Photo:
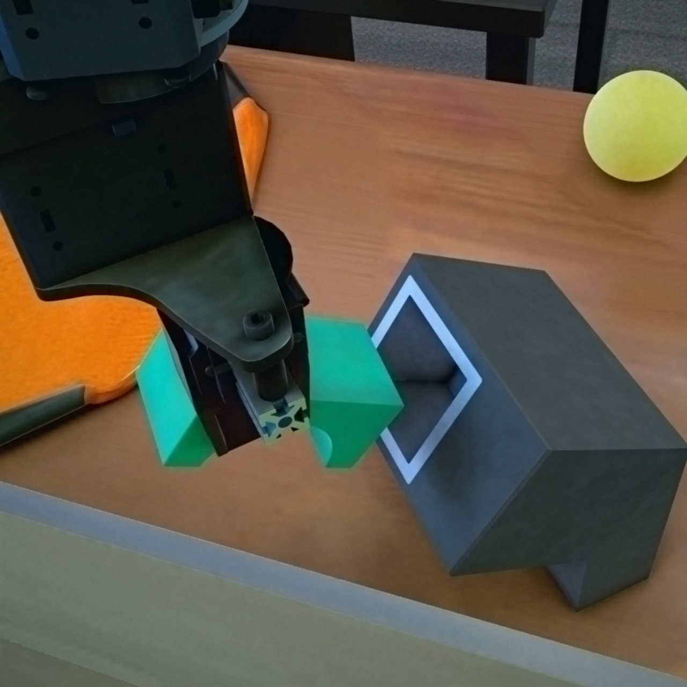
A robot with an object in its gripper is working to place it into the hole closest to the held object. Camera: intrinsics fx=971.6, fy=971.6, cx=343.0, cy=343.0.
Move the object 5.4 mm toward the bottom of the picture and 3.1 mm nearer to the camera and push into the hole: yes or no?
No. That move goes the wrong way. Swing the object's back end 2 degrees further from the camera, pivoting on its leading end. Twist it 5 degrees anticlockwise, as seen from its back end. Shift the object 5.4 mm toward the top of the picture and 3.1 mm nearer to the camera. Then slide it straight in.
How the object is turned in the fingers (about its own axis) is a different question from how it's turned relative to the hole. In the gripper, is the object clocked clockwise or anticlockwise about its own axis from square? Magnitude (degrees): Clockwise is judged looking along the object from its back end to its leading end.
8 degrees clockwise
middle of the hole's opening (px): (409,378)
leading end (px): (358,395)
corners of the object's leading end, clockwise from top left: (364,323), (406,405), (351,468), (315,387)
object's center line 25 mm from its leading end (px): (286,391)
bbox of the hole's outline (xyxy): [358, 294, 467, 464]
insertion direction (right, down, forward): [0.81, 0.05, 0.58]
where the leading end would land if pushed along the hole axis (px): (402,396)
